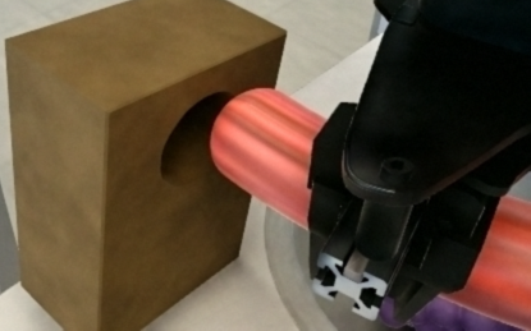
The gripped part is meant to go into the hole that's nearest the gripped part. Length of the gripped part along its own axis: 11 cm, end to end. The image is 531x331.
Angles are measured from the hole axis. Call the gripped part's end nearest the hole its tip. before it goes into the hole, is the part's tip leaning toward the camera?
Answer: yes
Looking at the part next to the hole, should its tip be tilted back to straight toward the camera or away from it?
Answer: Its tip should be tilted back away from the camera.
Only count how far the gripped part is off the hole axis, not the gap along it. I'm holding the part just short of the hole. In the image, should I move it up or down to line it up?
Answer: down
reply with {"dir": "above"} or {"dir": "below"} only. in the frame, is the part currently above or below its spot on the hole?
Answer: {"dir": "above"}
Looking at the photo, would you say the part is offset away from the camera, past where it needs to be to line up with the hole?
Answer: No
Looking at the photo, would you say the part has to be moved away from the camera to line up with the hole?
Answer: Yes
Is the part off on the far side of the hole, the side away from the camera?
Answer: No
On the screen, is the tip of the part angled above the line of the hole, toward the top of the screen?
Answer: No
